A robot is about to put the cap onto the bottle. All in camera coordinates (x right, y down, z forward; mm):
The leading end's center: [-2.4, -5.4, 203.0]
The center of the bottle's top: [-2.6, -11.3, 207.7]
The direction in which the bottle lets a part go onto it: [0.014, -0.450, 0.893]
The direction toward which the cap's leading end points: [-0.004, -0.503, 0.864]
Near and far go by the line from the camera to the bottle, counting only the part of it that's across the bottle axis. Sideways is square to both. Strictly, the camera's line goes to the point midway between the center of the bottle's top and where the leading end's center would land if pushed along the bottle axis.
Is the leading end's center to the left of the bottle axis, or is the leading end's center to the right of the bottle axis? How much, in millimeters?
Right, 0.5 mm

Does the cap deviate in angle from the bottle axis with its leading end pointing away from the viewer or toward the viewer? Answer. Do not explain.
Toward

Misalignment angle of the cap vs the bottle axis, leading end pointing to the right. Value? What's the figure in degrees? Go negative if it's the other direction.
-1

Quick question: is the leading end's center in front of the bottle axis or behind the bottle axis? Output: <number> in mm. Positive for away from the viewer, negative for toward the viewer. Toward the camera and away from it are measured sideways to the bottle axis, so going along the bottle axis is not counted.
3.0
